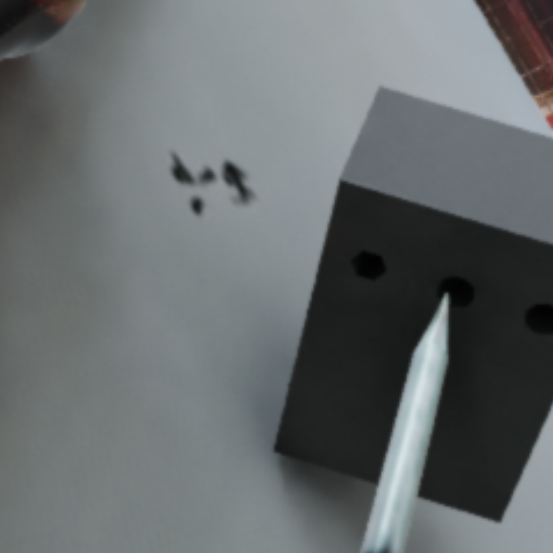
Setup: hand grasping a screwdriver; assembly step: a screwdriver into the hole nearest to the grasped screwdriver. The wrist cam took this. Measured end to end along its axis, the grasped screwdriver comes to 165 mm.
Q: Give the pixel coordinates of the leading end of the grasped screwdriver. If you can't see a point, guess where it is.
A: (444, 303)

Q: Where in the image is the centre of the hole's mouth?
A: (455, 292)

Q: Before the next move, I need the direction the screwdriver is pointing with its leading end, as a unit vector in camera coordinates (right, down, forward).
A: [0.21, -0.58, 0.79]

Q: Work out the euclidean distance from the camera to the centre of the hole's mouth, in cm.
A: 18.9 cm

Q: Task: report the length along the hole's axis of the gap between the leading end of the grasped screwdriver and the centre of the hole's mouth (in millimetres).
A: 3.4 mm

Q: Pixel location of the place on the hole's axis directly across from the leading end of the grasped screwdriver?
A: (453, 304)

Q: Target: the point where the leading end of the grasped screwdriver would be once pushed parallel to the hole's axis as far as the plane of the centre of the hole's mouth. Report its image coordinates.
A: (446, 291)

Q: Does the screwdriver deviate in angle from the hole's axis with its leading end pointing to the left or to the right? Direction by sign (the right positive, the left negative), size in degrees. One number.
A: 1

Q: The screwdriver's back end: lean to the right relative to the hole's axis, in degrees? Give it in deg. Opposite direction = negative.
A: -1

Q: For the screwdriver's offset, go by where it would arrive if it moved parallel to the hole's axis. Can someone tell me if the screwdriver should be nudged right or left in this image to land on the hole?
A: It should be nudged right.

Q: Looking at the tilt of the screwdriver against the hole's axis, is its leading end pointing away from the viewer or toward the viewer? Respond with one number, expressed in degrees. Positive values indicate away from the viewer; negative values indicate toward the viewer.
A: -5
